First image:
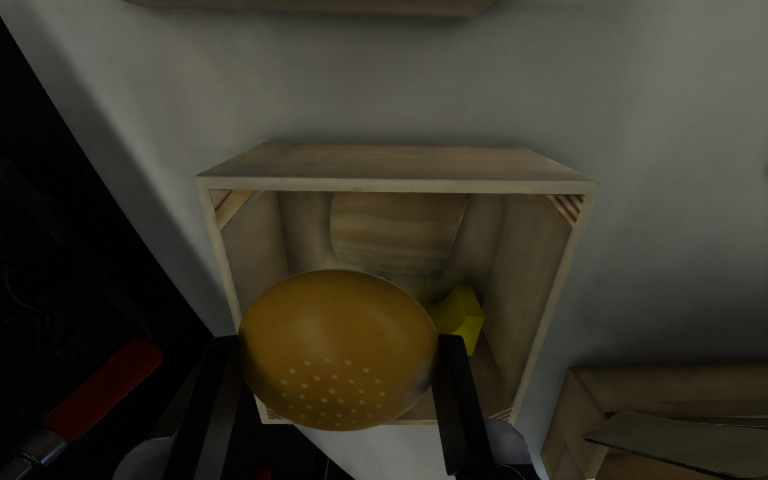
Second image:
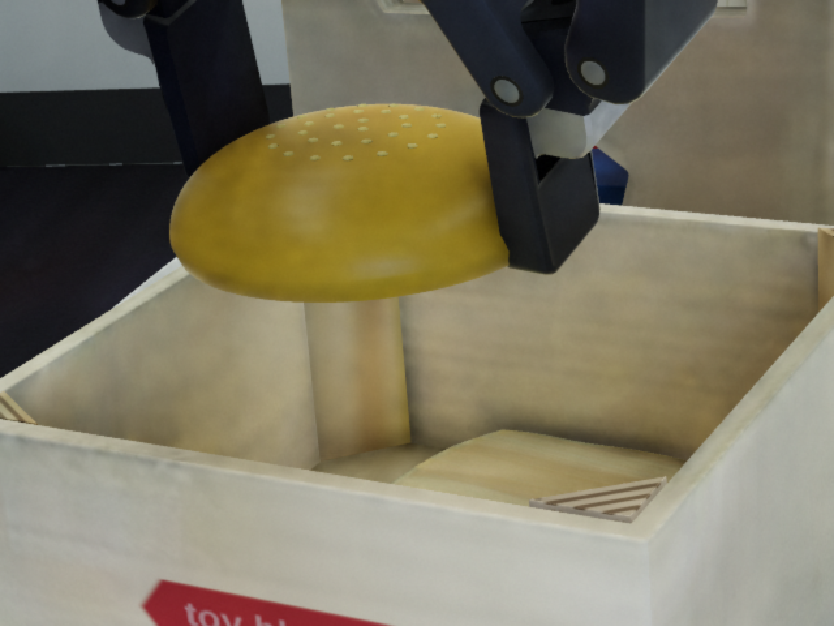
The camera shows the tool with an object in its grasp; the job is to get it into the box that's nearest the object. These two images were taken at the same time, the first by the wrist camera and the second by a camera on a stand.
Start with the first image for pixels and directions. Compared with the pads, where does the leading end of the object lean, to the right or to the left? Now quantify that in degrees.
7 deg right
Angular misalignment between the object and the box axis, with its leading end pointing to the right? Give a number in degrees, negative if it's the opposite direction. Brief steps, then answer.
Leading end at (341, 344)
20 mm back along its center line: (333, 393)
If it were straight, that would be at (333, 392)
The difference has a component of 0.2 px to the left
At about 3.17 px/mm, that's 0.2 / 3.17 = 0.1 mm
Its back end leans asin(0.1 / 20) = 0° that way
=> 0
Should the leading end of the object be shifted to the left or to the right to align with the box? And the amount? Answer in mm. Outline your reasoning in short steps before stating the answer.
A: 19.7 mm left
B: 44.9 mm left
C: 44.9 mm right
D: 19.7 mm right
Leading end at (341, 344), box at (391, 331)
Gap along the axis ≈ 12.4 mm
Pushed straight in, it lands at (345, 321)
Its miss has a component of 47.2 px to the left
Scale that way ≈ 2.4 px/mm
Offset = 47.2 / 2.4 = 19.7 mm
=> D
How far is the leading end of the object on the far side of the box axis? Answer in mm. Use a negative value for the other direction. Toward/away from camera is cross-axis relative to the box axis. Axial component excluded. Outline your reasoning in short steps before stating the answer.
The first image: leading end at (341, 344), box at (391, 331)
The second image: leading end at (366, 236), box at (450, 321)
Let g be the gap along the axis, d the offset away from the first image's camera, and s the offset to the right in the first image
s ≈ -19.6 mm
In the first image it looks 4.0 mm out along the axis: 0.7 g + 0.71 d + 0.08 s = 4.0
In the second image it looks 16.8 mm out along the axis: 0.93 g - 0.32 d - 0.2 s = 16.8
Solving: g = 12.4 mm, d = -4.3 mm
=> -4.3
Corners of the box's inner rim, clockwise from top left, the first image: (207, 188), (584, 193), (507, 421), (268, 419)
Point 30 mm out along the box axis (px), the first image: (393, 397)
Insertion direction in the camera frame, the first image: [0.00, -0.46, 0.89]
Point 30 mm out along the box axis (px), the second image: (437, 163)
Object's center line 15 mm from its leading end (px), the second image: (358, 159)
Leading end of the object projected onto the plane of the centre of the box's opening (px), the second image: (372, 298)
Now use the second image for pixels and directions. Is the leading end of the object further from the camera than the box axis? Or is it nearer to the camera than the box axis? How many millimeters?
14.5 mm further
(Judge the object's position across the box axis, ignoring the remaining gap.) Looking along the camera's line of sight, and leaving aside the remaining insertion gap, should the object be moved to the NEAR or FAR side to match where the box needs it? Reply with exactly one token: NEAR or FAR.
NEAR
